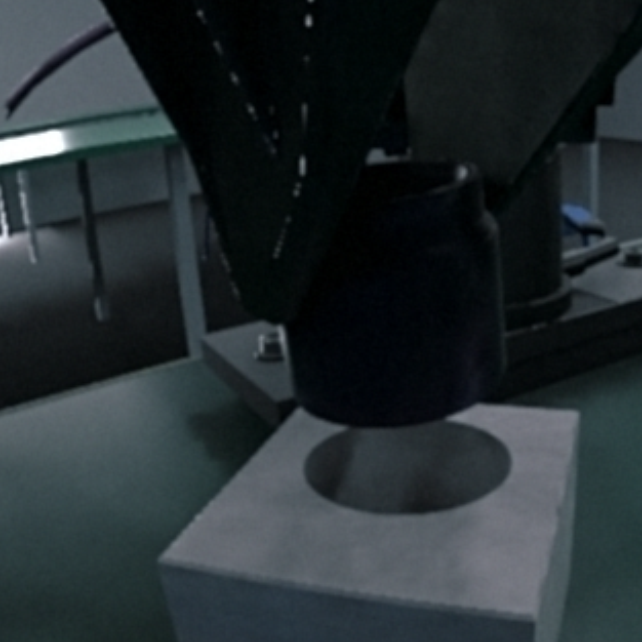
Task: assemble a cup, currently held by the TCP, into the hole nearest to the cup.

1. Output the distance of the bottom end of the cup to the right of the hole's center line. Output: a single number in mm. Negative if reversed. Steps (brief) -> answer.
Lower end at [398, 378], hole at [407, 460]
Gap along the axis ≈ 19.6 mm
Pushed straight in, it lands at [404, 474]
Its miss has a component of 3.9 px to the left
Scale that way ≈ 5.23 px/mm
Offset = 3.9 / 5.23 = 0.7 mm
Answer: -0.7
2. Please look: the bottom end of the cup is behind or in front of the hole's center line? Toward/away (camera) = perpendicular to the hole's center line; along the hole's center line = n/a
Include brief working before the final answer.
Lower end at [398, 378], hole at [407, 460]
Gap along the axis ≈ 19.6 mm
Pushed straight in, it lands at [404, 474]
Its miss has a component of 13.2 px toward the viewer
Scale that way ≈ 2.55 px/mm
Offset = 13.2 / 2.55 = 5.2 mm
Answer: in front
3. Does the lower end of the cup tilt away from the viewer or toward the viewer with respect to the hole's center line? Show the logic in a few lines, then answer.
Lower end at [398, 378]
30 mm back along its center line: [375, 216]
If it were straight, that would be at [389, 212]
The difference has a component of 2.3 px toward the viewer
At about 1.13 px/mm, that's 2.3 / 1.13 = 2.0 mm
Its tail end leans asin(2.0 / 30) = 4° that way, so its lower end points away from the viewer
Answer: away
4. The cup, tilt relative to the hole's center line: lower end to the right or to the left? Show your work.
Lower end at [398, 378]
30 mm back along its center line: [375, 216]
If it were straight, that would be at [389, 212]
The difference has a component of 13.3 px to the left
At about 6.07 px/mm, that's 13.3 / 6.07 = 2.2 mm
Its tail end leans asin(2.2 / 30) = 4° that way, so its lower end points to the right
Answer: right
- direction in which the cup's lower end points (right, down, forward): [0.12, 0.90, 0.42]
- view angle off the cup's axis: 63°
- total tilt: 6°
